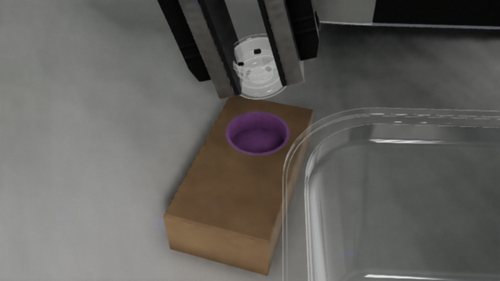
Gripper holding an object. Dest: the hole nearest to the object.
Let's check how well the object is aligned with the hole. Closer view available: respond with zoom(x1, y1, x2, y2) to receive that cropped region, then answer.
zoom(150, 30, 370, 250)
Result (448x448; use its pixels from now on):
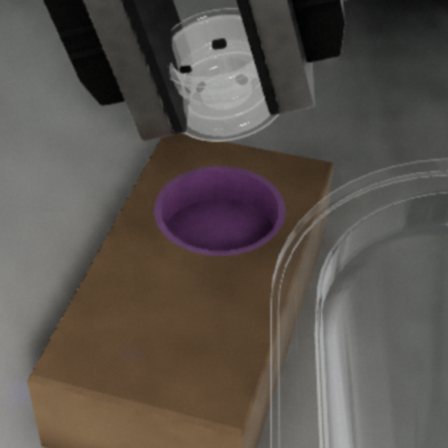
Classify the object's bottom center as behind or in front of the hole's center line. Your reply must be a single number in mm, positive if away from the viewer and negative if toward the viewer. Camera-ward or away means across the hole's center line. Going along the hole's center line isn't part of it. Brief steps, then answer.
Bottom at (229, 104), hole at (219, 208)
Gap along the axis ≈ 25.9 mm
Pushed straight in, it lands at (227, 222)
Its miss has a component of 13.3 px toward the viewer
Scale that way ≈ 3.83 px/mm
Offset = 13.3 / 3.83 = 3.5 mm
Answer: -3.5
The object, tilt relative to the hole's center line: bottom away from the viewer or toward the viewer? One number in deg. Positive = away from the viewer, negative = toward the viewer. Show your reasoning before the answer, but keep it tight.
If it were straight, the object would be seen about 53° from end-on
It's seen about 51° from end-on
Its upper end leans 53 - 51 = 2° toward the viewer, so its bottom points away from the viewer
Answer: 2
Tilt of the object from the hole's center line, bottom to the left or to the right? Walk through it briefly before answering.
Bottom at (229, 104)
10 mm back along its center line: (217, 53)
If it were straight, that would be at (230, 50)
The difference has a component of 12.8 px to the left
At about 6.6 px/mm, that's 12.8 / 6.6 = 1.9 mm
Its upper end leans asin(1.9 / 10) = 11° that way, so its bottom points to the right
Answer: Right
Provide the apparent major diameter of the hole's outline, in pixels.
118 px
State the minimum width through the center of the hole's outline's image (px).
80 px
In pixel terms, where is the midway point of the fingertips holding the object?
(228, 87)
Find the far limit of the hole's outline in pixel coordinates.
(220, 170)
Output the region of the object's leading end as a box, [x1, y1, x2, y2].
[170, 65, 290, 145]
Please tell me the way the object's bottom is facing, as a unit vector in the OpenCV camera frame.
[0.20, 0.67, 0.71]
